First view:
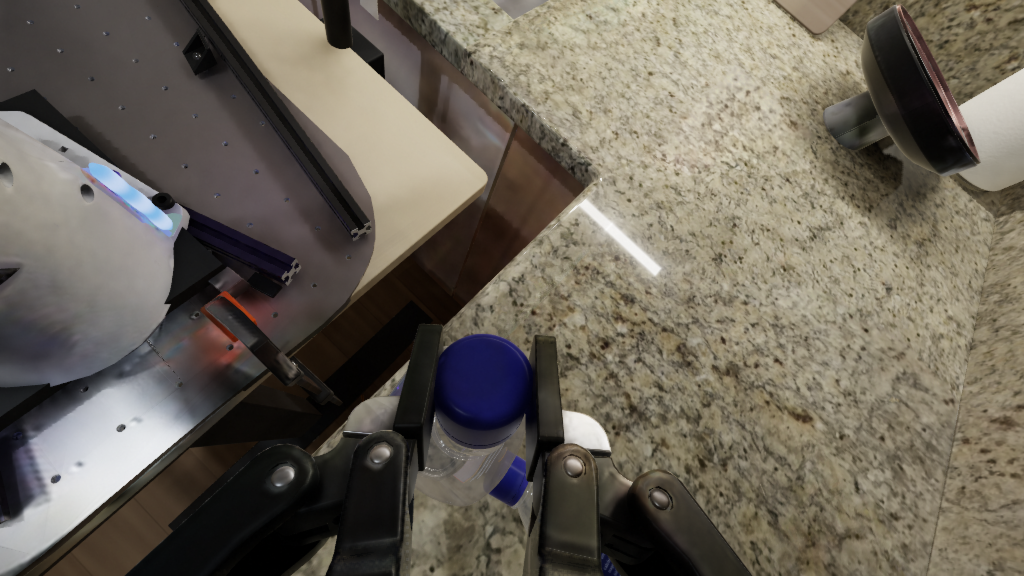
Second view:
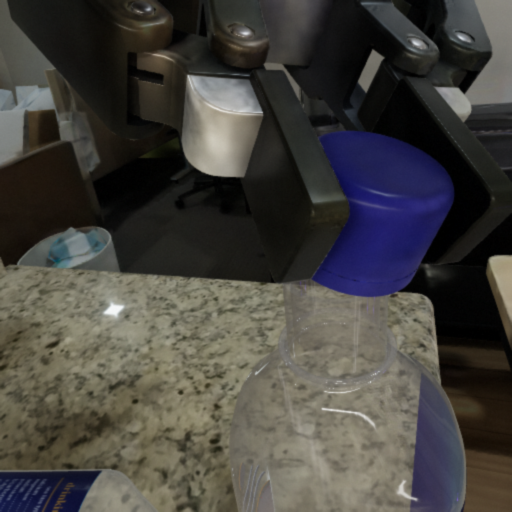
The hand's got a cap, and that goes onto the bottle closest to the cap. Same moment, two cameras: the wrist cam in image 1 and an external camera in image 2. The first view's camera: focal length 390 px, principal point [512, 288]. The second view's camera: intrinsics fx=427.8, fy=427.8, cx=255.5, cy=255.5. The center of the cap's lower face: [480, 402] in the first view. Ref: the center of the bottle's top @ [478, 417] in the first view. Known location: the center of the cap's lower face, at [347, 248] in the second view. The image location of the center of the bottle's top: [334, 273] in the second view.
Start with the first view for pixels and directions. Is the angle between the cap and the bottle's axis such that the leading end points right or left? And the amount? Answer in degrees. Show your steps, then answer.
Leading end at [480, 402]
20 mm back along its center line: [484, 377]
If it were straight, that would be at [492, 398]
The difference has a component of 8.6 px left
At about 3.38 px/mm, that's 8.6 / 3.38 = 2.5 mm
Its back end leans asin(2.5 / 20) = 7° that way, so its leading end points right
=> Right, 7 degrees

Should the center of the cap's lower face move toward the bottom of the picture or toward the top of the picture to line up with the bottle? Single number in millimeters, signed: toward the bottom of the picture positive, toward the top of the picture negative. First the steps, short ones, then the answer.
Leading end at [480, 402], bottle at [478, 417]
Gap along the axis ≈ 8.2 mm
Pushed straight on, it lands at [476, 404]
Its miss has a component of 12.6 px toward the top of the picture
Scale that way ≈ 2.98 px/mm
Offset = 12.6 / 2.98 = 4.2 mm
=> 4.2

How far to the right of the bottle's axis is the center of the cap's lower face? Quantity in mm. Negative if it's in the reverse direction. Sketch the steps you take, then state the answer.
Leading end at [480, 402], bottle at [478, 417]
Gap along the axis ≈ 8.2 mm
Pushed straight on, it lands at [476, 404]
Its miss has a component of 2.8 px left
Scale that way ≈ 2.81 px/mm
Offset = 2.8 / 2.81 = 1.0 mm
=> -1.0

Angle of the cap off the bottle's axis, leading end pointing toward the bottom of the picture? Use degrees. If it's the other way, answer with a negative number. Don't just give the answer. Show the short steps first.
Leading end at [480, 402]
20 mm back along its center line: [484, 377]
If it were straight, that would be at [492, 398]
The difference has a component of 21.2 px toward the top of the picture
At about 3.53 px/mm, that's 21.2 / 3.53 = 6.0 mm
Its back end leans asin(6.0 / 20) = 17° that way, so its leading end points toward the bottom of the picture
=> 17
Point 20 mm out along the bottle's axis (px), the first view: [490, 414]
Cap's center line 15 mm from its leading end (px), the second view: [368, 191]
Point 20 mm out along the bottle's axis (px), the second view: [332, 194]
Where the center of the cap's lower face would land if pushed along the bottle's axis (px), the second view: [347, 280]
